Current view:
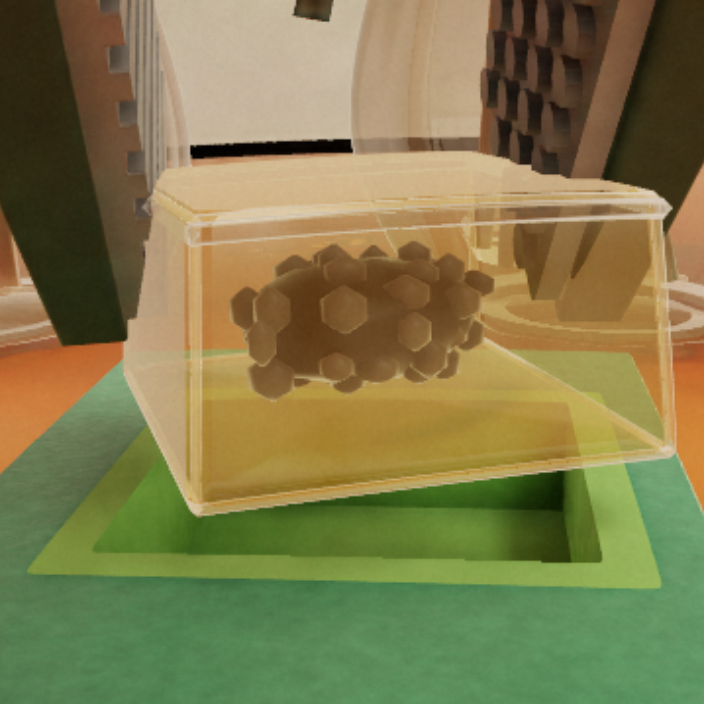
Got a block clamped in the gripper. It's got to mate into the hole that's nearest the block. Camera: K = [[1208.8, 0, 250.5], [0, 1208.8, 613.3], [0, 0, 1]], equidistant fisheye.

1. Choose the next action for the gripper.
Turn the block 23 deg clockwise, as seen from its top. Shift the block 1.5 mm to the far side. Then push it straight in.
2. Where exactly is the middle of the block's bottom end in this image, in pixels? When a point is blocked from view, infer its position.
(367, 409)
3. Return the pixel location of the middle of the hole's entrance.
(365, 463)
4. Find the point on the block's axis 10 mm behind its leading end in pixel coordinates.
(363, 262)
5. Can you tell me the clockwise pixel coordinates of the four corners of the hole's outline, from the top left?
(203, 399), (567, 402), (604, 563), (88, 552)
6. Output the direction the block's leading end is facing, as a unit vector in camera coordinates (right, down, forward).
[0.06, 0.90, 0.44]
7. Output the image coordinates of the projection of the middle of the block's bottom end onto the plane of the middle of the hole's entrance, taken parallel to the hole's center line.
(369, 471)
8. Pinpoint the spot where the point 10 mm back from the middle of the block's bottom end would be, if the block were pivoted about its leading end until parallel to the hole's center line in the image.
(363, 262)
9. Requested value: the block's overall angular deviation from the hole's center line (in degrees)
0
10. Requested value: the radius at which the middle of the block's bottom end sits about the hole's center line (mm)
1.5
